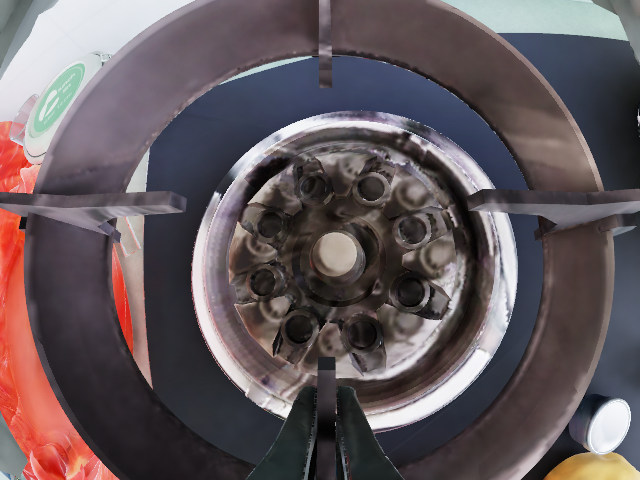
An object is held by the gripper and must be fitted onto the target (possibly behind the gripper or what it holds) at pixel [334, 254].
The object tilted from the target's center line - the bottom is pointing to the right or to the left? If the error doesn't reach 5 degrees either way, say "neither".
left
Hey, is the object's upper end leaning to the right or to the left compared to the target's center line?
right
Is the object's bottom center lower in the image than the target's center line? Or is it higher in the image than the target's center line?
lower
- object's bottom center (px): (327, 238)
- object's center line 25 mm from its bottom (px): (326, 219)
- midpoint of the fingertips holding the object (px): (327, 398)
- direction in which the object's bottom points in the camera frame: [0.03, 0.26, 0.97]
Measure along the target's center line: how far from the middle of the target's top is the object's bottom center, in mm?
Unclear when looking along the axis: about 40 to 60 mm. A side view would help.
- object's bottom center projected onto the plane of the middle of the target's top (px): (341, 259)
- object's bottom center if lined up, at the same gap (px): (317, 231)
